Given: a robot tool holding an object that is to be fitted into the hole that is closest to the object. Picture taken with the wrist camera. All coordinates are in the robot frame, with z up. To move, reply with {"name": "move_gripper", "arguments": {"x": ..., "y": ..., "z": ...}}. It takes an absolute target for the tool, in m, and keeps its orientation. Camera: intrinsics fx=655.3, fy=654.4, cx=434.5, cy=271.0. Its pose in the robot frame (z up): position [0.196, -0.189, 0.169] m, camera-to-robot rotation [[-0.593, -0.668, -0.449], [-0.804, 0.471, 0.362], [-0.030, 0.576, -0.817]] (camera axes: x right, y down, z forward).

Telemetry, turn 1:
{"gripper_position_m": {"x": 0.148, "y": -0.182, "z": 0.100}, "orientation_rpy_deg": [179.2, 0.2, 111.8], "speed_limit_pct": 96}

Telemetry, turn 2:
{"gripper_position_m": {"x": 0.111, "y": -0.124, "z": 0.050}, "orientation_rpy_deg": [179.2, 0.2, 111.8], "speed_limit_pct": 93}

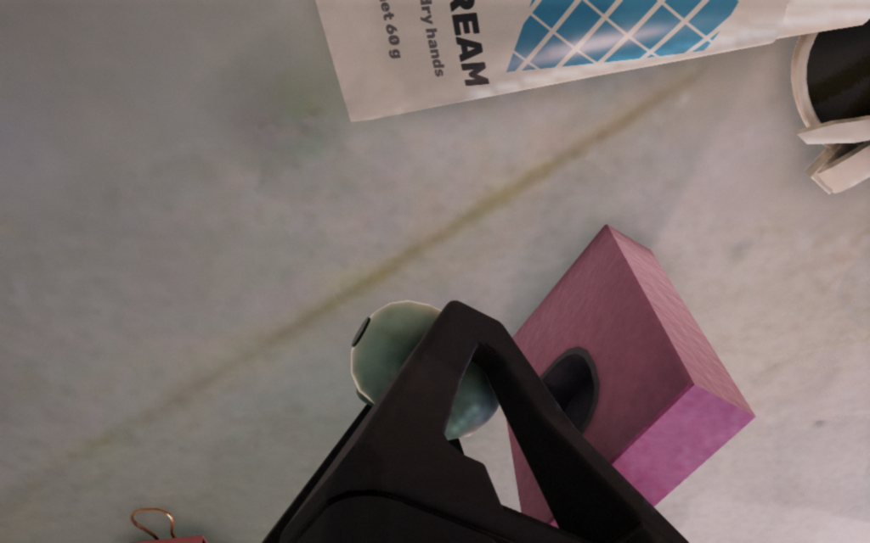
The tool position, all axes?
{"x": 0.111, "y": -0.124, "z": 0.050}

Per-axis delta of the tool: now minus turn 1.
{"x": -0.037, "y": 0.058, "z": -0.050}
